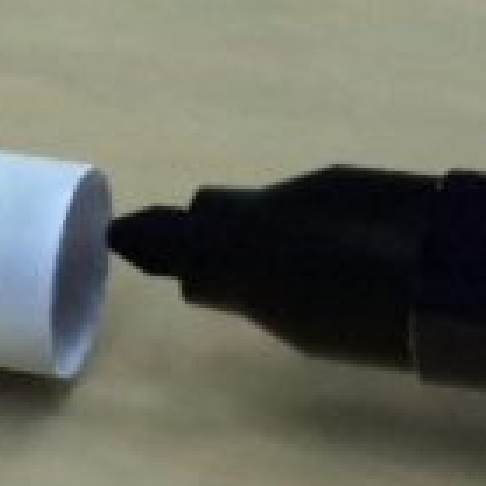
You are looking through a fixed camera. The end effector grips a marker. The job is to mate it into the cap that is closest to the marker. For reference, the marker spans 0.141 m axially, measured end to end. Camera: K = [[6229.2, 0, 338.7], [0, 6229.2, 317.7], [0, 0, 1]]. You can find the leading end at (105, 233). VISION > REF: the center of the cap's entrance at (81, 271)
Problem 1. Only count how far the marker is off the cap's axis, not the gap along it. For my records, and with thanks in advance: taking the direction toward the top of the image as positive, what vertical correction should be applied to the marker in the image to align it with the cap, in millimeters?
-2.8 mm
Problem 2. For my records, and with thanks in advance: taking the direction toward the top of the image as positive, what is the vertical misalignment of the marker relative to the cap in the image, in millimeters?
+2.8 mm
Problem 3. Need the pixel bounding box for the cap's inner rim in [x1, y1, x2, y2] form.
[50, 169, 111, 374]
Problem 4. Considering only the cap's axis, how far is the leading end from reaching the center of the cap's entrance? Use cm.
0.09 cm
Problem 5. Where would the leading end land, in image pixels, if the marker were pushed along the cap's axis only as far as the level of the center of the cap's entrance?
(92, 231)
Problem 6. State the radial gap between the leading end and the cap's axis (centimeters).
0.30 cm
